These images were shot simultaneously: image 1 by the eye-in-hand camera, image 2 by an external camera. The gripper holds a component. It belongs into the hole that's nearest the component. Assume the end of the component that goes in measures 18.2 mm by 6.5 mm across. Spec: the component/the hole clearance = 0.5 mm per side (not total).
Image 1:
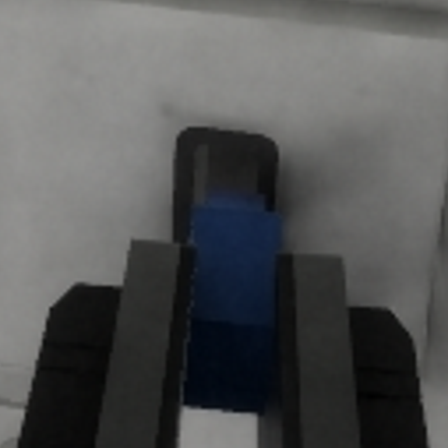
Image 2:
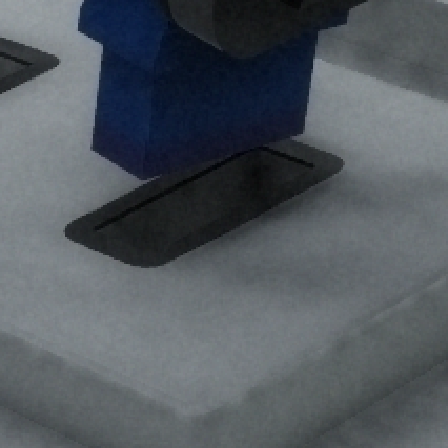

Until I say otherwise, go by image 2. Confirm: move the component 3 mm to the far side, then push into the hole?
Not yet. Tilt the component's back end 12.1° left, pivoting on its leading end. Then make that move, and guide it straight in.

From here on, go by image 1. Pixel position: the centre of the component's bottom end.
(228, 265)

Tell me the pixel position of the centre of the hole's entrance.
(222, 222)

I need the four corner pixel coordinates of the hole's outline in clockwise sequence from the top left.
(194, 144), (259, 152), (248, 297), (186, 288)

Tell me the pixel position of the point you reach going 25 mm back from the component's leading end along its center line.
(226, 360)

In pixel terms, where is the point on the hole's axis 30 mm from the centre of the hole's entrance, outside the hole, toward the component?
(174, 366)

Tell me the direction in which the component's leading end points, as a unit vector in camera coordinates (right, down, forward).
[0.00, -0.40, 0.92]

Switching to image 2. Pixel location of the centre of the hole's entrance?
(205, 196)

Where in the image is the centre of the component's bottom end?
(198, 141)

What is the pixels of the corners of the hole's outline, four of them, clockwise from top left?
(88, 228), (255, 142), (318, 165), (151, 254)

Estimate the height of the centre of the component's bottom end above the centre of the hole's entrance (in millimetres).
6 mm

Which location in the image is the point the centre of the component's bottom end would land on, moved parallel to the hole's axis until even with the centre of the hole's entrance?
(205, 211)

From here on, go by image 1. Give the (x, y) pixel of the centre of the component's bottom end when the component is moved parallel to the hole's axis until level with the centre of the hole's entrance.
(237, 237)

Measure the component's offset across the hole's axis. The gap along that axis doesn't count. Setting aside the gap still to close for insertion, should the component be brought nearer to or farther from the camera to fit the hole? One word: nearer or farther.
nearer

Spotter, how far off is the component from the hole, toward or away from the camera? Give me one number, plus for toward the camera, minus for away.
-1 mm
